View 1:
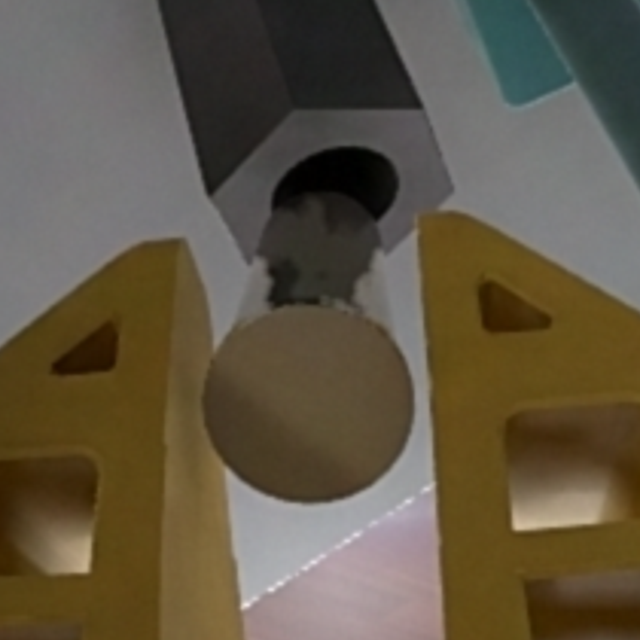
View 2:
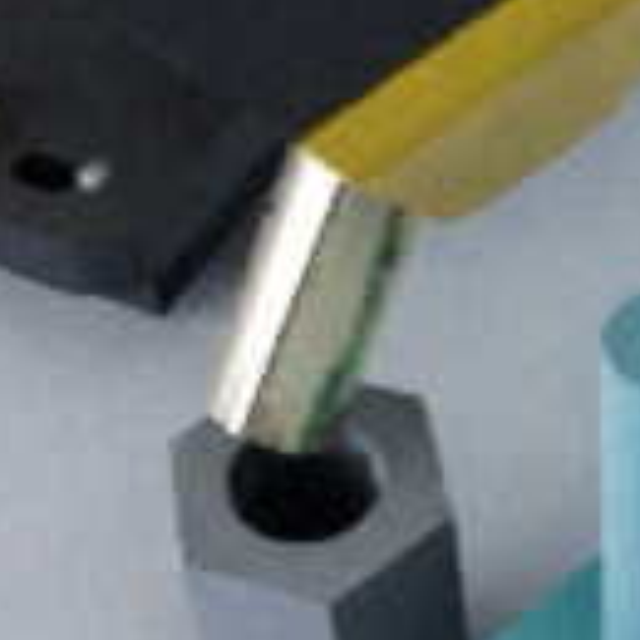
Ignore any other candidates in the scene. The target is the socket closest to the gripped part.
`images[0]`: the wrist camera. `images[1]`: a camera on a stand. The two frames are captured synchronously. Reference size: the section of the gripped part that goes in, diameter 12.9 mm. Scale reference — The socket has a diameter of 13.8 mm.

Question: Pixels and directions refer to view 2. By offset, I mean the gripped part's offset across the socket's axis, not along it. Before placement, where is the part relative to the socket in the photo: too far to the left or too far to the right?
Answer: It's too far to the left.
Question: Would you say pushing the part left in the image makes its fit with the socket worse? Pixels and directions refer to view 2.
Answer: Yes
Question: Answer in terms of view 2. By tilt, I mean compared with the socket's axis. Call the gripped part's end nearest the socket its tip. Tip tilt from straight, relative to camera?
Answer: 21° toward the camera.
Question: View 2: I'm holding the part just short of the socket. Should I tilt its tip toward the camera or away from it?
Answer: Away from the camera.
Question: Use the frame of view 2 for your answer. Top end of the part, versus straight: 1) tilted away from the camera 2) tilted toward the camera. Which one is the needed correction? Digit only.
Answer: 2
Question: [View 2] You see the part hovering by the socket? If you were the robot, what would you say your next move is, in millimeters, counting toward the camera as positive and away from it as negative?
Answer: +2.8 mm
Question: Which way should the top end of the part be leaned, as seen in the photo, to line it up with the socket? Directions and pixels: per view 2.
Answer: Left
